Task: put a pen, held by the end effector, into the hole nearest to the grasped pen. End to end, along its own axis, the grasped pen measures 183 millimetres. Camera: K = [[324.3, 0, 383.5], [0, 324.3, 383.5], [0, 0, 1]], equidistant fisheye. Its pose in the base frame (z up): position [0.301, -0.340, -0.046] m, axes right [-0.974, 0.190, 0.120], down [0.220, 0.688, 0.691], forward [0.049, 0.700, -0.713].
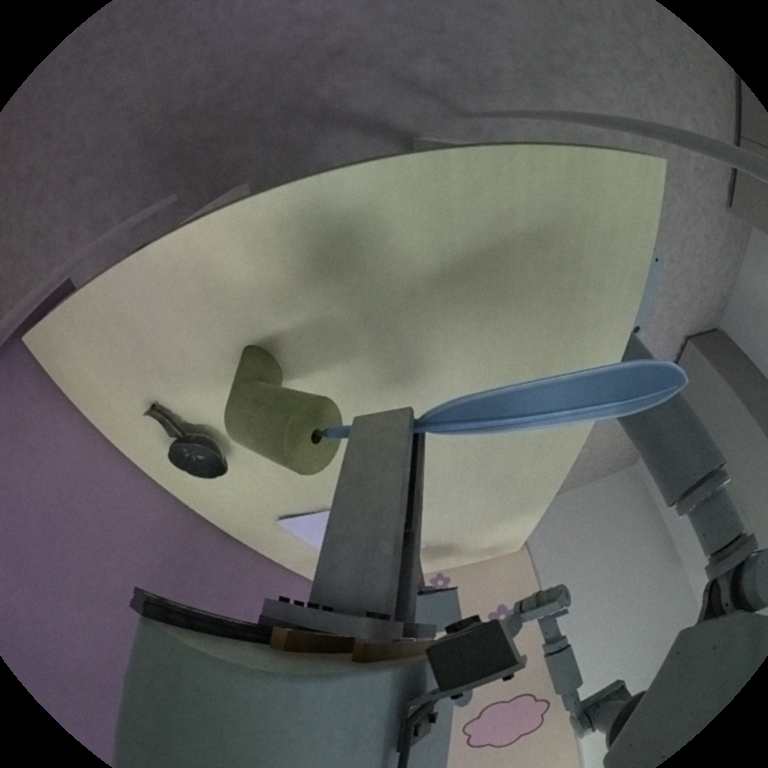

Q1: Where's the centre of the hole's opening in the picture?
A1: (316, 436)

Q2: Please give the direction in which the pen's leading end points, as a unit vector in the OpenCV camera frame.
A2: [-0.88, 0.15, 0.45]

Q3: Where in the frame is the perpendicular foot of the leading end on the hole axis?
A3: (318, 437)

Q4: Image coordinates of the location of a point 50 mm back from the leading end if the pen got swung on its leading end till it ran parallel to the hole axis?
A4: (394, 457)

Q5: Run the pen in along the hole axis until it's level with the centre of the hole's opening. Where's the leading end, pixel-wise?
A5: (315, 433)

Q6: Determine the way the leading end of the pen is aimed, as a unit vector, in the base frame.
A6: [0.91, 0.25, -0.32]

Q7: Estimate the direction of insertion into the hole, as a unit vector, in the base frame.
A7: [0.81, 0.12, -0.57]

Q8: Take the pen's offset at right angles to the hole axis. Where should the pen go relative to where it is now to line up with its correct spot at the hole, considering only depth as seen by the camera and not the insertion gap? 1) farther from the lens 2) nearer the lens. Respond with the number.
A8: 1

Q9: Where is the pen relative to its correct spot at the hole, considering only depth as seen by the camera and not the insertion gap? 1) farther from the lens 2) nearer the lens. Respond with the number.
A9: 2

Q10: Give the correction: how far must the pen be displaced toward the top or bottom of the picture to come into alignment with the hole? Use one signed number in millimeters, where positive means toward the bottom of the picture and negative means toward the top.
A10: +1.4 mm

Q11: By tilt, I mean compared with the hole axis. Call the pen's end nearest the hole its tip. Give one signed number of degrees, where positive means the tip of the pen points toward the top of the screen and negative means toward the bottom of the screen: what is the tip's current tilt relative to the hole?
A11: -17

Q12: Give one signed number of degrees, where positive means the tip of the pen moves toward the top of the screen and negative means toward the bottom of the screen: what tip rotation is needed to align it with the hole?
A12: 17

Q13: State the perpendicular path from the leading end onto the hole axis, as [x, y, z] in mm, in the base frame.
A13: [-0.1, 2.5, 0.5]

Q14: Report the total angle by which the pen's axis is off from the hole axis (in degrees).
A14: 17°
